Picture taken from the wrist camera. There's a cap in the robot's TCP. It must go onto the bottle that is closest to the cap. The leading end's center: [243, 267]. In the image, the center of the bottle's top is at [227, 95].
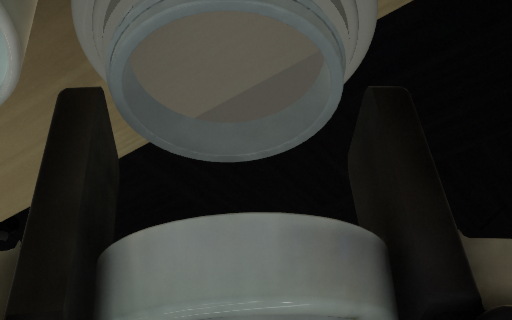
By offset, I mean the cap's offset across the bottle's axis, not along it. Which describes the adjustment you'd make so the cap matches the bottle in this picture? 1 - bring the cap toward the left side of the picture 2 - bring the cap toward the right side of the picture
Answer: 1

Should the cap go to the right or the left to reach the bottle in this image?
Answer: The left

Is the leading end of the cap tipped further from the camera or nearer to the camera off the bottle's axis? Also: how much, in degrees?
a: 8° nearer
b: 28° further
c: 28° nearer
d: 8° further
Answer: a

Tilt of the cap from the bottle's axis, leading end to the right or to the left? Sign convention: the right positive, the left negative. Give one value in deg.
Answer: -1

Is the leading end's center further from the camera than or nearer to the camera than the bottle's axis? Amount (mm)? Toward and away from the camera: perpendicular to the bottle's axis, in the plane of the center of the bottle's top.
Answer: 12.2 mm further

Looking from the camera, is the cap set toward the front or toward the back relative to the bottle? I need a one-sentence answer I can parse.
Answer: It is set toward the back.

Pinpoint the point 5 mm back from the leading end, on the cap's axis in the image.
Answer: [245, 302]

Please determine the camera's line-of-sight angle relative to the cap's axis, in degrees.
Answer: 73

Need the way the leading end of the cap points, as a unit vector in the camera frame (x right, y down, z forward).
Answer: [-0.05, -0.88, 0.48]

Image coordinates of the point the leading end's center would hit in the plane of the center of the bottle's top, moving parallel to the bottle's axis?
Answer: [240, 146]
